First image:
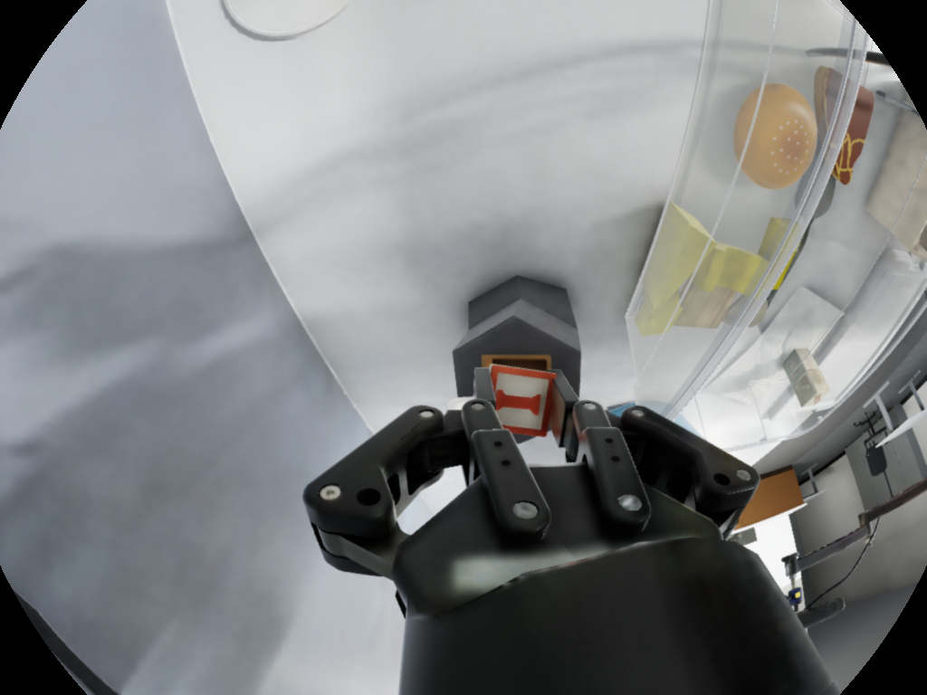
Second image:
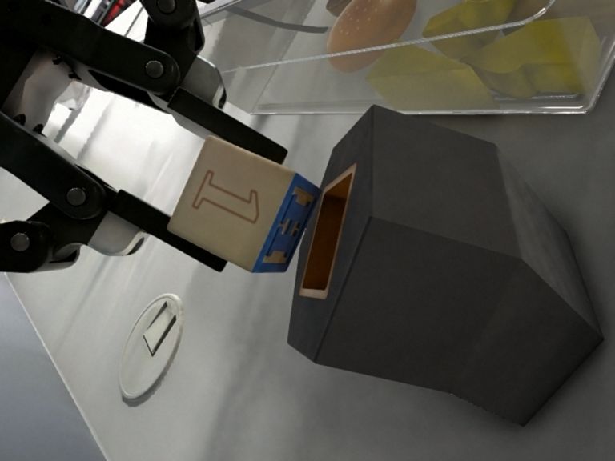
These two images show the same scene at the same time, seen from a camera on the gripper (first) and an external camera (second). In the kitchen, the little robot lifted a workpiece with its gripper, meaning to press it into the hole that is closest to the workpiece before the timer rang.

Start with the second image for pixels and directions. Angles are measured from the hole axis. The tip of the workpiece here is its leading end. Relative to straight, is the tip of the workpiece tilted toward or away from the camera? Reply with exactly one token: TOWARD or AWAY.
TOWARD
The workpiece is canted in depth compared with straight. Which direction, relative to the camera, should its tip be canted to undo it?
Away from the camera
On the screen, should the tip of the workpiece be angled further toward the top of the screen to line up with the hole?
Yes
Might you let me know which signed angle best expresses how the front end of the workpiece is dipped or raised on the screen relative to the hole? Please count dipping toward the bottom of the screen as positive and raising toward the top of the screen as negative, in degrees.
+9°
